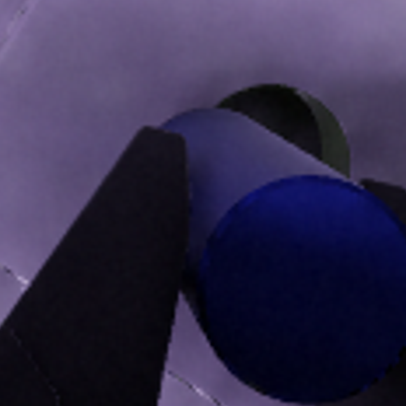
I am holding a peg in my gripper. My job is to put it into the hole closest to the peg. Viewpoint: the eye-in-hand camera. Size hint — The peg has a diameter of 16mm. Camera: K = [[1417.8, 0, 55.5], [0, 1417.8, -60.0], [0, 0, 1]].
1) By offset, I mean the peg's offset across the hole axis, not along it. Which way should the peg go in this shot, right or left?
It should go right.
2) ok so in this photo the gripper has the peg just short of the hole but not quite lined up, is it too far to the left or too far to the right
too far to the left
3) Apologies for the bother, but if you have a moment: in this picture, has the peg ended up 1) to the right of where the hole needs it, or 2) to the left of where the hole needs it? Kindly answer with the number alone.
2
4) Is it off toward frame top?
No
